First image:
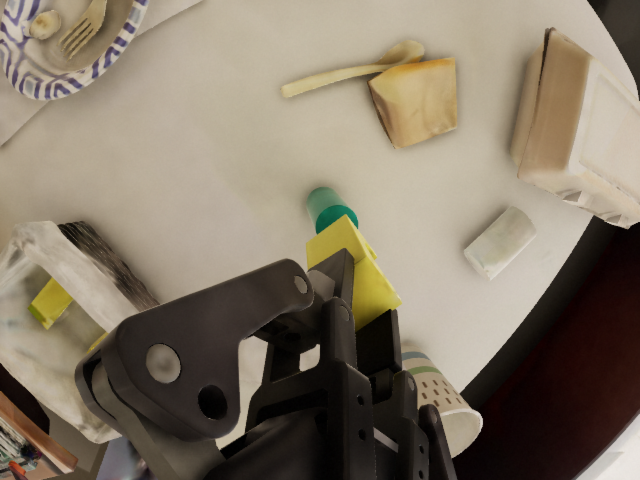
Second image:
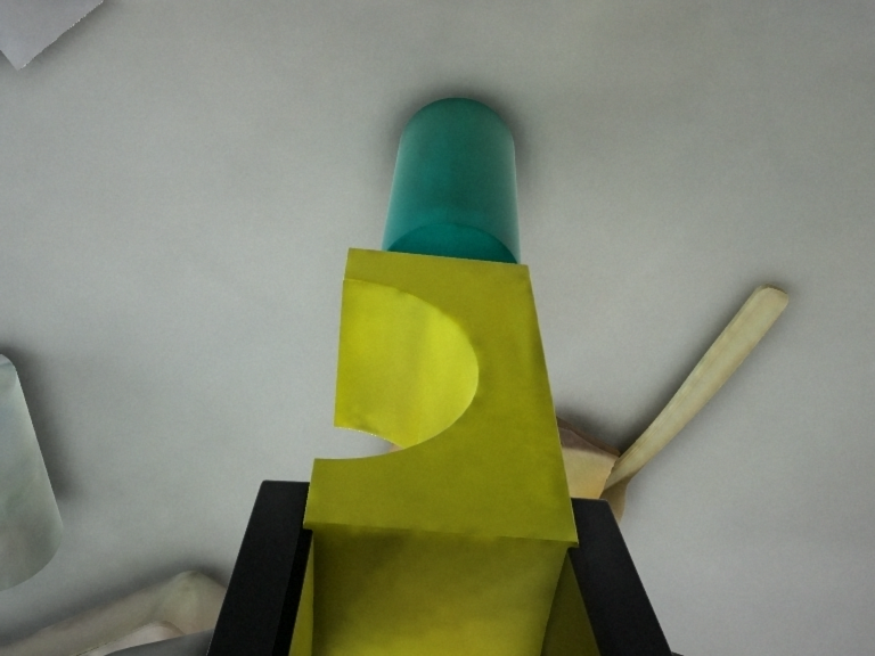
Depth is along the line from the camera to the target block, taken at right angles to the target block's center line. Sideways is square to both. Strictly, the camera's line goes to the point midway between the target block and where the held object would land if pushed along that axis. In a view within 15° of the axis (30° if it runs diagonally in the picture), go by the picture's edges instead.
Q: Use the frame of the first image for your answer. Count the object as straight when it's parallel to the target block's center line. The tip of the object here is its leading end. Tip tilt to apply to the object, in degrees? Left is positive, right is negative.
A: +4°
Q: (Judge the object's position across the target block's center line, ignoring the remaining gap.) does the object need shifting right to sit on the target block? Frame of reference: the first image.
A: yes
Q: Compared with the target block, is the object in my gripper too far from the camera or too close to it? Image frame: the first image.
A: It's too far from the camera.
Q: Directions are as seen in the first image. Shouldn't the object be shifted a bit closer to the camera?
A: Yes
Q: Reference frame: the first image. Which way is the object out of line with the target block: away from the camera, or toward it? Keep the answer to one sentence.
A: It is out of line away from the camera.
